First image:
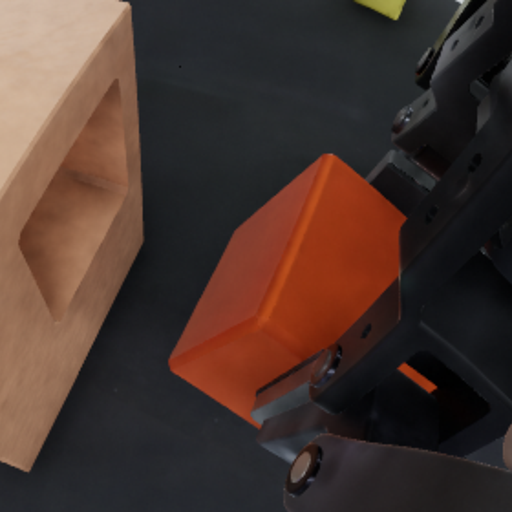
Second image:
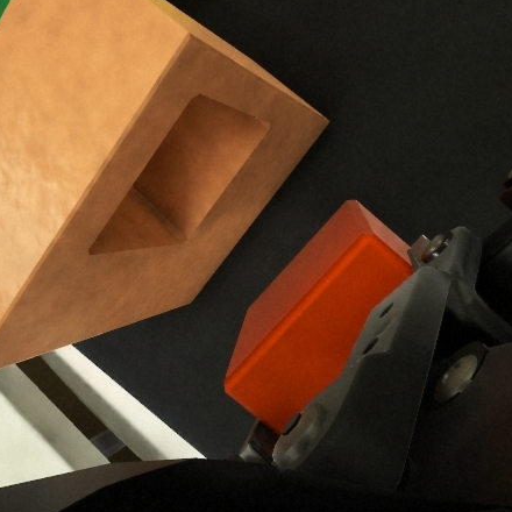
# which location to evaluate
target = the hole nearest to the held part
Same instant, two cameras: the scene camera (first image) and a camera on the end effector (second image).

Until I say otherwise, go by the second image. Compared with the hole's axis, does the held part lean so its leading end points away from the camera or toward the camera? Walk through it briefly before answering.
If it were straight, the held part would be seen about 81° from end-on
It's seen about 100° from end-on
Its rear end leans 100 - 81 = 19° away from the camera, so its leading end points toward the camera
Final answer: toward
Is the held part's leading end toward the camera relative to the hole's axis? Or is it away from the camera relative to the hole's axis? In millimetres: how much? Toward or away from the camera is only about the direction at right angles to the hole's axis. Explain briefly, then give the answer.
The second image: leading end at [293, 278], hole at [189, 182]
The first image: leading end at [243, 262], hole at [85, 209]
Let g be the gap along the axis, d the offset away from the second image's camera, and s the offset downward in the second image
s ≈ 0.3 mm
In the second image it looks 36.8 mm out along the axis: 0.91 g + 0.41 d = 36.8
In the first image it looks -1.4 mm across the axis (down is positive): 0.72 d + 0.69 s = -1.4
Solving: g = 41.4 mm, d = -2.2 mm
Final answer: toward, 2.2 mm
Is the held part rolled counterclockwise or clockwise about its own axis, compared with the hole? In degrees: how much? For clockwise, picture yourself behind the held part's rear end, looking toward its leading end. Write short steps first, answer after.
Across its leading end, its midline runs from [234, 343] to [356, 209]
Matched to the hole, that would run from [235, 340] to [357, 210]
So it's rolled about 3° clockwise
Final answer: clockwise, 3°
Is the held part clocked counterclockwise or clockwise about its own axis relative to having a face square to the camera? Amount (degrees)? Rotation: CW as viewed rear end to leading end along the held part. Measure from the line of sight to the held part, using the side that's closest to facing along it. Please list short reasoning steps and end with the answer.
Across its leading end, its midline runs from [234, 343] to [356, 209]
Square to the camera, that would run from [232, 351] to [352, 208]
So it's rolled about 15° counterclockwise
Final answer: counterclockwise, 15°
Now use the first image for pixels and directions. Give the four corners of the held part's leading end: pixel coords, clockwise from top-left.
[234, 229], [329, 146], [256, 319], [163, 366]
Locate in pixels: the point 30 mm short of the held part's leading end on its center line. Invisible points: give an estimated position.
[336, 333]
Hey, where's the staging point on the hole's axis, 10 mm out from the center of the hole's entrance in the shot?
[121, 221]
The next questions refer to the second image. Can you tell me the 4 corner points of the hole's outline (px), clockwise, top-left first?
[195, 91], [272, 124], [185, 243], [84, 255]
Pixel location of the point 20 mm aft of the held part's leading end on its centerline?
[350, 326]
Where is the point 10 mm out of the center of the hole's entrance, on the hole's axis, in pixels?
[213, 204]
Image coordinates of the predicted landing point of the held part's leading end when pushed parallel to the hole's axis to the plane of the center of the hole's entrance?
[186, 181]
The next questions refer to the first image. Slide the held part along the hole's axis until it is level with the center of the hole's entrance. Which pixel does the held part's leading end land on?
[84, 203]
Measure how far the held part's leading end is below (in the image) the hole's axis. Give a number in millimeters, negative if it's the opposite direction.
-1.4
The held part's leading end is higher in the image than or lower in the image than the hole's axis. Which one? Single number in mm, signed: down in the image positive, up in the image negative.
-1.4
